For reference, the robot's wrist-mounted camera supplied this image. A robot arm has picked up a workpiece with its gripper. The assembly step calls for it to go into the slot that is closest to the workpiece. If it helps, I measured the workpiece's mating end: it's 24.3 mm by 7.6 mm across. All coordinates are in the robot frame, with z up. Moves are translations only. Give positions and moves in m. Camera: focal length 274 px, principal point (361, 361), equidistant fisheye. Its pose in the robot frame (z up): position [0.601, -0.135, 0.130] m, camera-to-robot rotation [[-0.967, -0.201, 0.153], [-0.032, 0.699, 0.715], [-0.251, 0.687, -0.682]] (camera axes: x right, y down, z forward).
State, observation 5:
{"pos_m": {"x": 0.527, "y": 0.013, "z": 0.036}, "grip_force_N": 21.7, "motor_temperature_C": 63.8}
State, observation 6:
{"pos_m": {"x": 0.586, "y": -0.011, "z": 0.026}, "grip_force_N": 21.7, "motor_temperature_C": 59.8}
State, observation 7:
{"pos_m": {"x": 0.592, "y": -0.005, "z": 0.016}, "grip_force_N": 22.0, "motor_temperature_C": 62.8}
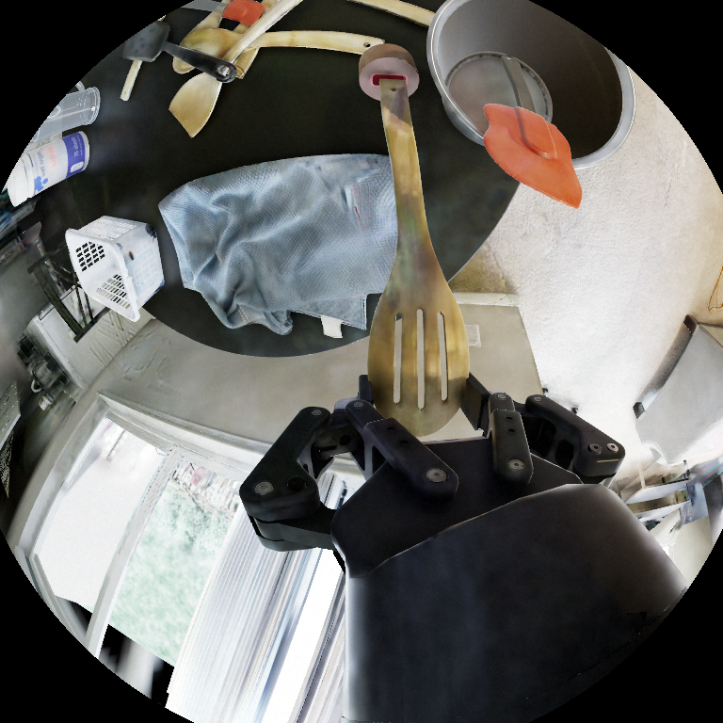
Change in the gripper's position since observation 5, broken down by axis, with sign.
{"x": 0.065, "y": -0.018, "z": -0.020}

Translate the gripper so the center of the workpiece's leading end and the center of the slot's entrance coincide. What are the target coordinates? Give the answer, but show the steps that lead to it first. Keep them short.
Now at {"x": 0.592, "y": -0.005, "z": 0.016}
Move by {"x": 0.003, "y": -0.001, "z": -0.001}
x: 0.592 + 0.003 = 0.595
y: -0.005 - 0.001 = -0.006
z: 0.016 - 0.001 = 0.015
So: {"x": 0.595, "y": -0.006, "z": 0.015}

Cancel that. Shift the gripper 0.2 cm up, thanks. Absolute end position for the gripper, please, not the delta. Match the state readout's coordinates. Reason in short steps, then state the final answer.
Now at {"x": 0.592, "y": -0.005, "z": 0.016}
Move by {"x": 0.000, "y": 0.000, "z": 0.002}
x: 0.592 + 0.000 = 0.592
y: -0.005 + 0.000 = -0.005
z: 0.016 + 0.002 = 0.018
So: {"x": 0.592, "y": -0.005, "z": 0.018}
